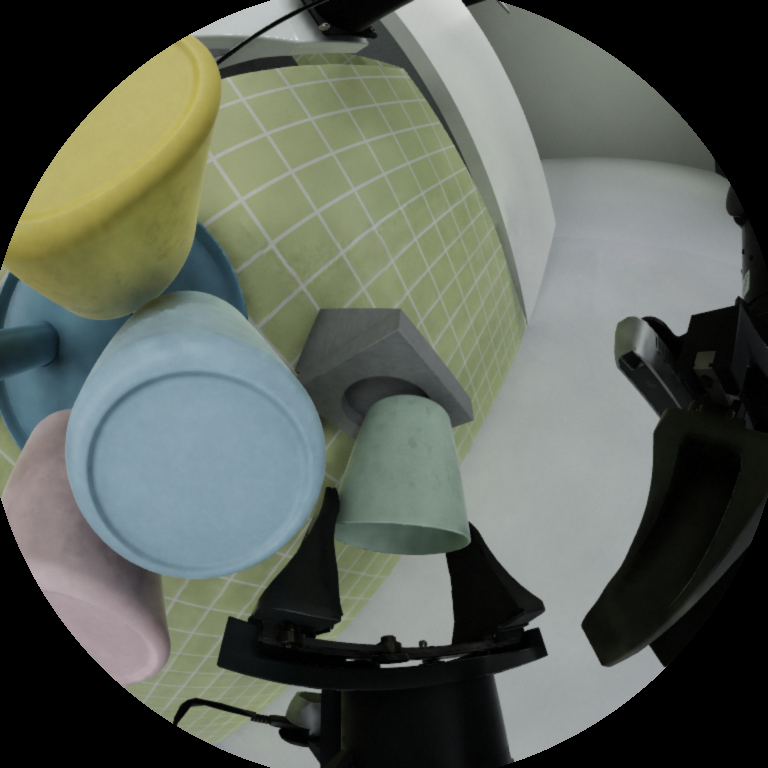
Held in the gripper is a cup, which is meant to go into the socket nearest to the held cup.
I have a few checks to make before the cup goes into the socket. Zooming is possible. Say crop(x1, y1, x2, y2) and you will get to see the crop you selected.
crop(300, 360, 530, 590)
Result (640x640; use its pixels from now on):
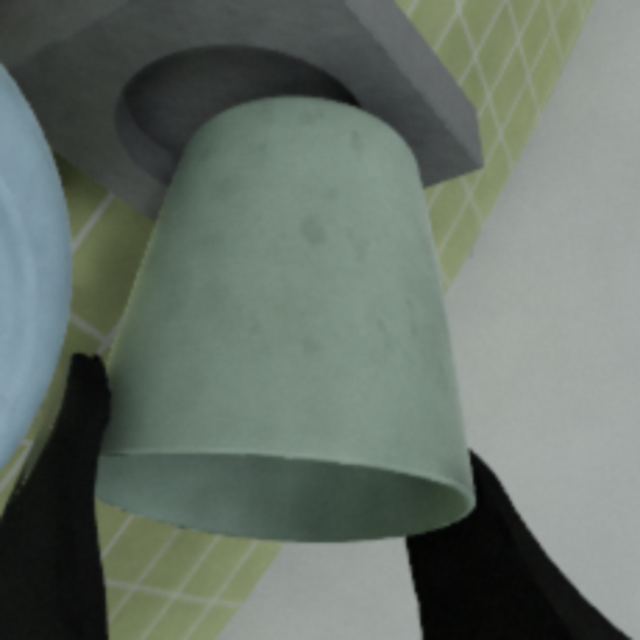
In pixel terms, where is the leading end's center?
(299, 167)
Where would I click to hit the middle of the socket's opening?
(240, 136)
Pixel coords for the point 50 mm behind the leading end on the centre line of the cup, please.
(285, 357)
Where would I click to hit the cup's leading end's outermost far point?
(290, 227)
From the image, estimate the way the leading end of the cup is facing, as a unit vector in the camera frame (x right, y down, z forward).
[0.11, -0.71, 0.70]
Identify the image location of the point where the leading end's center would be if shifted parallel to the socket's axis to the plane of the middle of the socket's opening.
(299, 155)
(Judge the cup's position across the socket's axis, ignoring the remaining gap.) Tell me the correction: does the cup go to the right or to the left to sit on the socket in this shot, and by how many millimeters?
To the left, 14.9 millimeters
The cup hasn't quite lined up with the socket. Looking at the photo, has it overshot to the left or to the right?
It has overshot to the right.
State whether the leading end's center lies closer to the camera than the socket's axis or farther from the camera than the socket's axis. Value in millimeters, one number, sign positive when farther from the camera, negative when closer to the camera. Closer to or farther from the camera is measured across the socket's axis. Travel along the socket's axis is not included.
5.5
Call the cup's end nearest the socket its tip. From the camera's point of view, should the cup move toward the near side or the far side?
Toward the near side.
